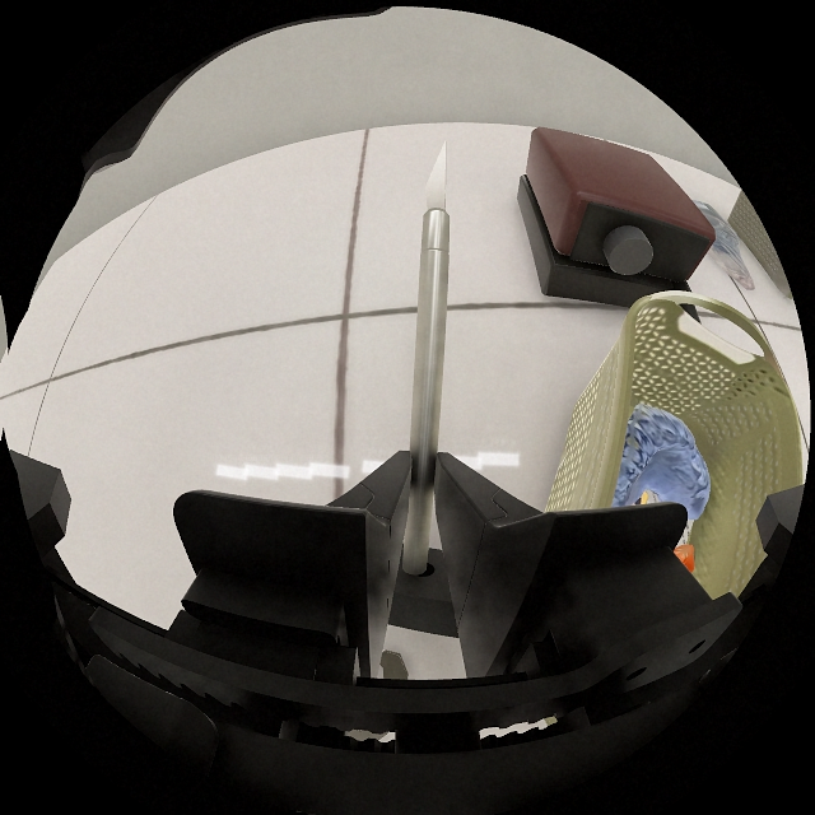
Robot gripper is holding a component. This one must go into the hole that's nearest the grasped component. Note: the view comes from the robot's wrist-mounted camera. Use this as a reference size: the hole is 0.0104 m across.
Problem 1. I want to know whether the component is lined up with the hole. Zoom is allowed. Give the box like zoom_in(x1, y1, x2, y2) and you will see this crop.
zoom_in(340, 490, 470, 620)
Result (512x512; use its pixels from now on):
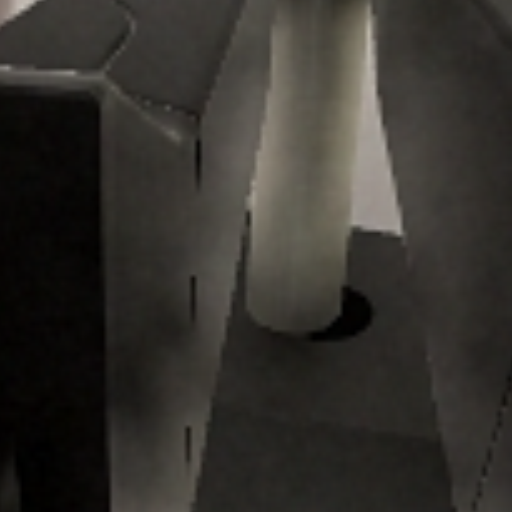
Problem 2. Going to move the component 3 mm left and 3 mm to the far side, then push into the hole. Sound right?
Not yet. That move goes the wrong way. Move the component 3 mm right and 3 mm to the far side. Then slide it straight in.
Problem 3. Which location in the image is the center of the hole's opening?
(322, 310)
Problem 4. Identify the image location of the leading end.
(292, 311)
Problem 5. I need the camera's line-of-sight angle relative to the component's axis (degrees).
52
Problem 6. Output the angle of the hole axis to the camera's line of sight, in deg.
54
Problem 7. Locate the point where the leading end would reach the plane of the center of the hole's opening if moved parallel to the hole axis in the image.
(291, 322)
